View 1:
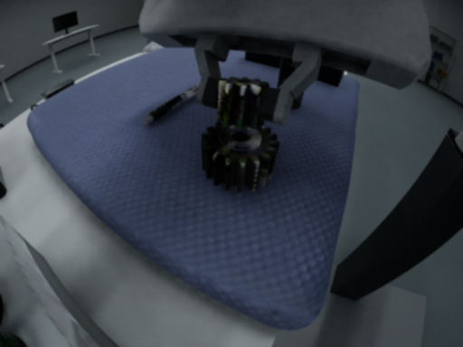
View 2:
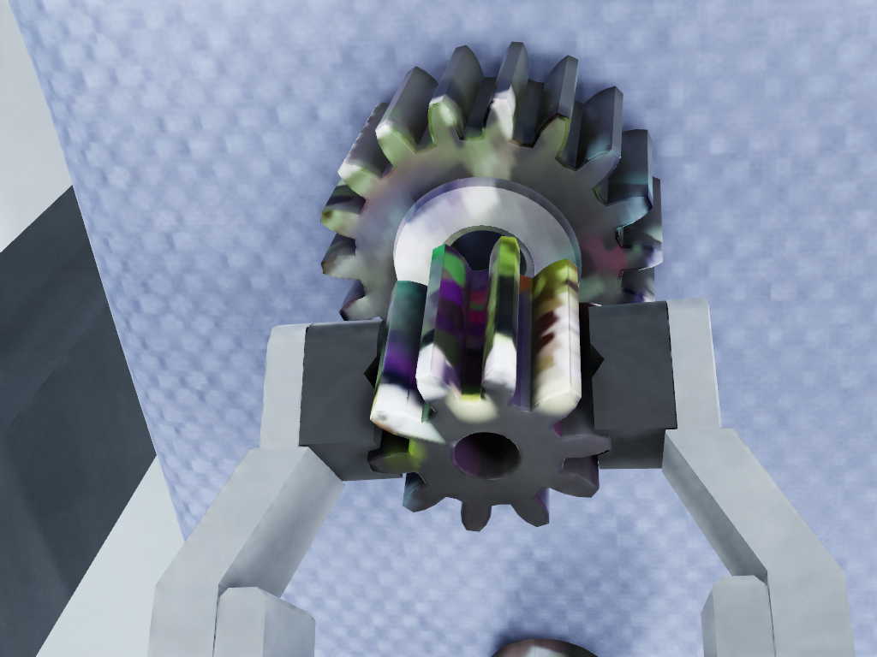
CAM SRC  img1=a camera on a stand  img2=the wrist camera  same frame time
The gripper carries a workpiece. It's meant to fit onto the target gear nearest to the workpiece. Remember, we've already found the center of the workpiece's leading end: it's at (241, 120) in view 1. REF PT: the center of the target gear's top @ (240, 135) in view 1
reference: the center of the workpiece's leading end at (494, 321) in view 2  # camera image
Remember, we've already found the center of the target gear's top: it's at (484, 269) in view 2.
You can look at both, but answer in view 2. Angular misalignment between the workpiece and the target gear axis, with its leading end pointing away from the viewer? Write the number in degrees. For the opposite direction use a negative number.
-7
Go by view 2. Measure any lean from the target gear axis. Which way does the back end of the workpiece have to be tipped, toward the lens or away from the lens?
Toward the lens
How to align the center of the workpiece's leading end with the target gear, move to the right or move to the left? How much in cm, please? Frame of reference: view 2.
0.30 cm left
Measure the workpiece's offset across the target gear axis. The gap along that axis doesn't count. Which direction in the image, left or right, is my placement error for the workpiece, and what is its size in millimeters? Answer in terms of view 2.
Right, 3.0 mm
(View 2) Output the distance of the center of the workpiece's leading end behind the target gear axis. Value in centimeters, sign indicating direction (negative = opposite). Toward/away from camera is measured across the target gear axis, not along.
0.27
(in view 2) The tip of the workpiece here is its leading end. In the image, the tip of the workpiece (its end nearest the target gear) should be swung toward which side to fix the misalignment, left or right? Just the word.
right
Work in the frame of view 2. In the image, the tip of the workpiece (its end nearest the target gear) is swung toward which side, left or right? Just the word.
left
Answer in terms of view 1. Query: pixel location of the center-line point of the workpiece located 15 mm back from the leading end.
(243, 97)
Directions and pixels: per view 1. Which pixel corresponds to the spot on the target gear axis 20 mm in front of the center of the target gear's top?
(243, 107)
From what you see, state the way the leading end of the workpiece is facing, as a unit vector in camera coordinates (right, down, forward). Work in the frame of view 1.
[-0.06, 0.81, 0.58]
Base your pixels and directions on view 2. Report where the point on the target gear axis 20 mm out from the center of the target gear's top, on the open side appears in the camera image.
(465, 346)
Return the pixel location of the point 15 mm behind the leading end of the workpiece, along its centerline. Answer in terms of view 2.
(489, 398)
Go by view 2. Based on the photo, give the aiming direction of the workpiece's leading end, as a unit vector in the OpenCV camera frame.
[0.08, -0.66, 0.75]
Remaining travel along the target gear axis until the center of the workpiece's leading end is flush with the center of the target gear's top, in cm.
0.87 cm
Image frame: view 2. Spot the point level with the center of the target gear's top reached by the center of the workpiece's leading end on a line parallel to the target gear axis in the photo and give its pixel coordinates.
(501, 290)
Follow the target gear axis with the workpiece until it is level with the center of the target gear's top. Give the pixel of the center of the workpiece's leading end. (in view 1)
(240, 131)
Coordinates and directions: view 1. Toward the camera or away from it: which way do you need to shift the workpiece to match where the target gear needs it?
Toward
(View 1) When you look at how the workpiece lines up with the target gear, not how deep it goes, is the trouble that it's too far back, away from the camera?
Yes
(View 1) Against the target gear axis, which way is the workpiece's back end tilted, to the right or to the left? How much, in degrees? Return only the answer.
0°
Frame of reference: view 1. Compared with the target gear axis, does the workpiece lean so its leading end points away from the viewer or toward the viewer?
Toward
